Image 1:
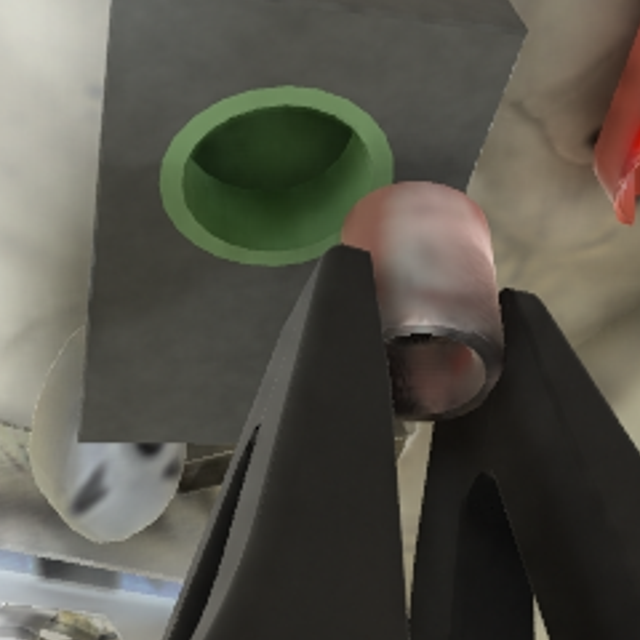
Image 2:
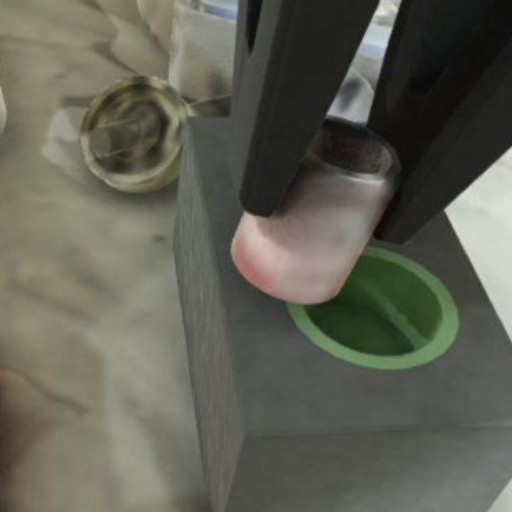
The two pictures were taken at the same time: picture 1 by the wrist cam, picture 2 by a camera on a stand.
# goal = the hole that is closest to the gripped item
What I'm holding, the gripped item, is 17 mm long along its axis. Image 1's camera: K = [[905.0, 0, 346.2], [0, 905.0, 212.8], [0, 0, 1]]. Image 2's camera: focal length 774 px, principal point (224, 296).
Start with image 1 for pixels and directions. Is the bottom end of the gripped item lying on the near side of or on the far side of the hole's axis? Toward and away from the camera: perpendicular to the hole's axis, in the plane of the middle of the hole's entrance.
far side
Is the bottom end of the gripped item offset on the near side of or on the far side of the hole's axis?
far side
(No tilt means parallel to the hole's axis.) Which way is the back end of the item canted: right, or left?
It's canted left.
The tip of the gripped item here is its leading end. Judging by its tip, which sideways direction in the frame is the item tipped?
Right
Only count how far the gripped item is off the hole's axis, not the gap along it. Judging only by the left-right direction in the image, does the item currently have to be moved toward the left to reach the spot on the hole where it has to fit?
Yes
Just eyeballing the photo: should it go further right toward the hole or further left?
It should go further left.
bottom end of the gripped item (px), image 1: (414, 237)
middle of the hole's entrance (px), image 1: (278, 182)
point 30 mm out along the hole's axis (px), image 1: (324, 440)
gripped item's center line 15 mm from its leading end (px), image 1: (422, 360)
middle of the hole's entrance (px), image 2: (371, 302)
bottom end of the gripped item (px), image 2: (287, 263)
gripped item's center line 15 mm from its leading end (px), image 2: (336, 158)
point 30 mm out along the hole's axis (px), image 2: (451, 95)
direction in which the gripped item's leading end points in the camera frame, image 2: [-0.29, 0.72, 0.63]
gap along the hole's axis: 7 mm
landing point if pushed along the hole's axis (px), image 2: (277, 302)
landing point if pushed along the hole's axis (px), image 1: (399, 193)
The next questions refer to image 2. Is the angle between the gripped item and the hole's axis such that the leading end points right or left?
left
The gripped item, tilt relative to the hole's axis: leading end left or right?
left
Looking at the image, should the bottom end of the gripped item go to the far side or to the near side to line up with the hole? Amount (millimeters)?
far side, 5 mm
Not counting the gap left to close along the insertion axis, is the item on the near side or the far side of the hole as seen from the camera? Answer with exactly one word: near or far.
near
